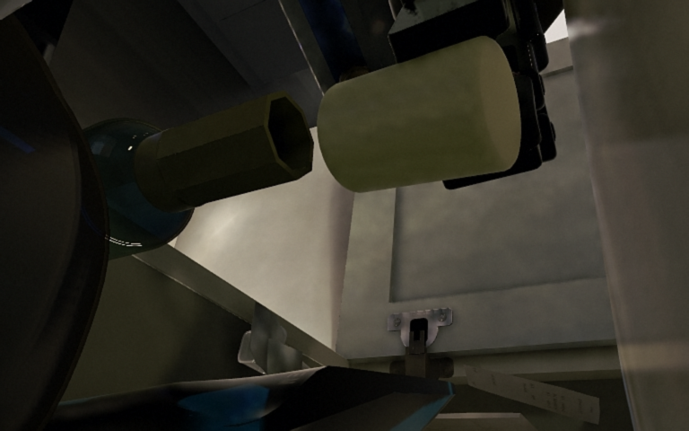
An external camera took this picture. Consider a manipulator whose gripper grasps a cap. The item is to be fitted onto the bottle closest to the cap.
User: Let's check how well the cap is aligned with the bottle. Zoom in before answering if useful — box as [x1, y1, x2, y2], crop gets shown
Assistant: [190, 20, 520, 350]
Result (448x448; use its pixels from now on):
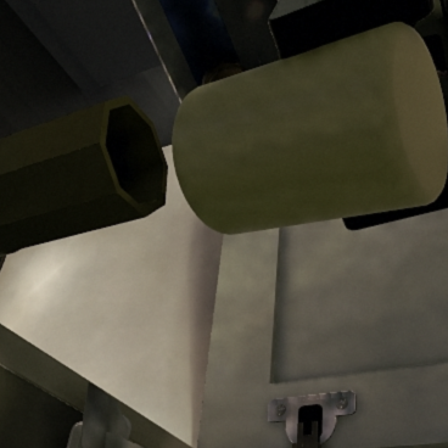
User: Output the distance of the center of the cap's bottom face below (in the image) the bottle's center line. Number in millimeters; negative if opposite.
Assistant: +4.7
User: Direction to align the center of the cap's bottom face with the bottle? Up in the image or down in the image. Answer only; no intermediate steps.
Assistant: up
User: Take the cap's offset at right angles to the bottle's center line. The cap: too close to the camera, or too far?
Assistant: Too far
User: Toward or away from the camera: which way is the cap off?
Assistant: Away from the camera
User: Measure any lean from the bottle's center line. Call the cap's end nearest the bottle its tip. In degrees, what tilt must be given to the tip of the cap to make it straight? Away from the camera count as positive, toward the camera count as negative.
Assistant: -11°
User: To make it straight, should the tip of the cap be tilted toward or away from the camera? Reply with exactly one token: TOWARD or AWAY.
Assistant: TOWARD
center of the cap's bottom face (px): [216, 161]
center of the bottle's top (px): [137, 155]
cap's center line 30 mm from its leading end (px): [392, 123]
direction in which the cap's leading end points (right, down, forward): [-0.81, 0.09, 0.58]
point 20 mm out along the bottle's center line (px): [247, 121]
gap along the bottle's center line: 11.7 mm
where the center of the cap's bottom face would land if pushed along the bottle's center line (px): [155, 179]
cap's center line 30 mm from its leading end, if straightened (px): [399, 109]
